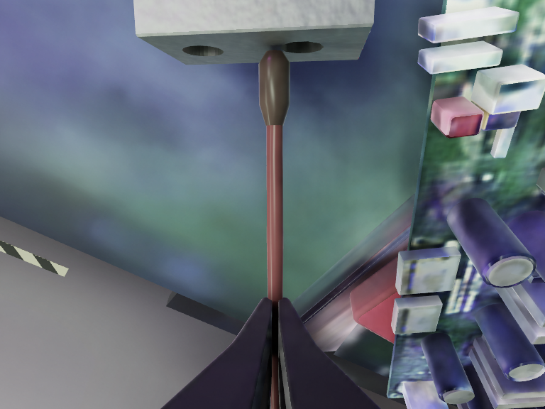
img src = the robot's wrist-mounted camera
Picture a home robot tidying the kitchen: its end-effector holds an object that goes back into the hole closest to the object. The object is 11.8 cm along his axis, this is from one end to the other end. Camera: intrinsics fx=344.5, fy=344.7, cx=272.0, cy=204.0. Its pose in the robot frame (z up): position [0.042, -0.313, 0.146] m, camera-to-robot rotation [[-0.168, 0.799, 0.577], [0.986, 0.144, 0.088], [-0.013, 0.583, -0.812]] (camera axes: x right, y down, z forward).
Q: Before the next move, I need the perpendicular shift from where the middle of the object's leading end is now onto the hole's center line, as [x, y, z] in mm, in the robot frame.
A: [-1.2, 7.6, -0.3]

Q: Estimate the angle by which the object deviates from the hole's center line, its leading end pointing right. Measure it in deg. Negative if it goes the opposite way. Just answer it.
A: 0

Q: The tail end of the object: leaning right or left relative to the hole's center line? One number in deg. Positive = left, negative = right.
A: 0

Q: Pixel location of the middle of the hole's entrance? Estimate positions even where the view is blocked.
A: (301, 47)

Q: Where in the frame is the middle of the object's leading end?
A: (274, 52)

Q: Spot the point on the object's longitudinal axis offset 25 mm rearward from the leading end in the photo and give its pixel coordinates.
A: (274, 143)

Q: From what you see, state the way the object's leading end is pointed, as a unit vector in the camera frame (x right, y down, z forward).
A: [-0.01, -0.98, -0.17]

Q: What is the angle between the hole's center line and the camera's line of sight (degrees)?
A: 76

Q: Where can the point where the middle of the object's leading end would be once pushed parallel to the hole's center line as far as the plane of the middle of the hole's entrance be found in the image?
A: (274, 47)

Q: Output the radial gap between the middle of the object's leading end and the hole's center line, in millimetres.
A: 7.7
